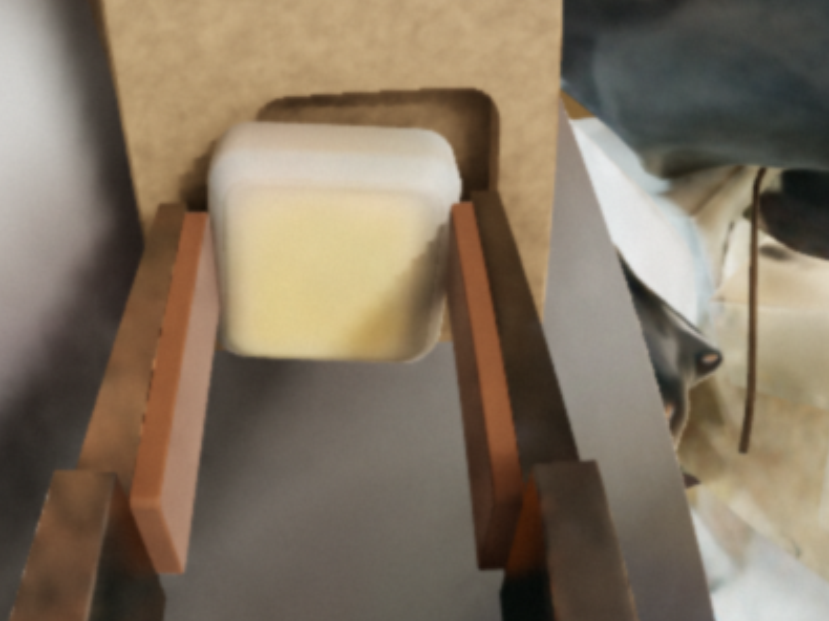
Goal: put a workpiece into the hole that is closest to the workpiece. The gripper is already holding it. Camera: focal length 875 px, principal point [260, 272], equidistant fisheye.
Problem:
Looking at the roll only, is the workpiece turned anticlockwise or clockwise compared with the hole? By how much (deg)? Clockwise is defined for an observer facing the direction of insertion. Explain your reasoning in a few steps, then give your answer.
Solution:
Across its leading end, its midline runs from [216, 222] to [443, 234]
Matched to the hole, that would run from [217, 233] to [444, 223]
So it's rolled about 6° clockwise
Answer: 6° clockwise
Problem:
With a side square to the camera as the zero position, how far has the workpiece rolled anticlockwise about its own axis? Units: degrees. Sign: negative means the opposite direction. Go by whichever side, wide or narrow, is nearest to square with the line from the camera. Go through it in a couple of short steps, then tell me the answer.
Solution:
Across its leading end, its midline runs from [216, 222] to [443, 234]
Square to the camera, that would run from [216, 226] to [444, 230]
So it's rolled about 2° clockwise
Answer: -2
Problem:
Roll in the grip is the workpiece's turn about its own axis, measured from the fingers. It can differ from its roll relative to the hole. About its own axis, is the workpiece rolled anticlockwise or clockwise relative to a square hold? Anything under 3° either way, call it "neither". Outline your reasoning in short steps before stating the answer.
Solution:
Across its leading end, its midline runs from [216, 222] to [443, 234]
Square in the fingers, that would run from [217, 232] to [444, 224]
So it's rolled about 6° clockwise
Answer: Clockwise
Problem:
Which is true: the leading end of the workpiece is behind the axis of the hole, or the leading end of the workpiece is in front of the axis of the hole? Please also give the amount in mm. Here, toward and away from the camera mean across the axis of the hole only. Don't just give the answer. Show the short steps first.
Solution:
Leading end at [330, 228], hole at [379, 204]
Gap along the axis ≈ 1.3 mm
Pushed straight in, it lands at [330, 223]
Its miss has a component of 17.9 px away from the viewer
Scale that way ≈ 5.93 px/mm
Offset = 17.9 / 5.93 = 3.0 mm
Answer: 3.0 mm behind
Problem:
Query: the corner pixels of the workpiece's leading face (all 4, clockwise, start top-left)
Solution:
[215, 116], [456, 128], [430, 326], [218, 316]
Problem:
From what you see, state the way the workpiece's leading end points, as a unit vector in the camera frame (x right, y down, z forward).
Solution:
[0.08, -0.54, 0.84]
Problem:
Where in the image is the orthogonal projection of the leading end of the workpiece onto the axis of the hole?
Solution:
[379, 208]
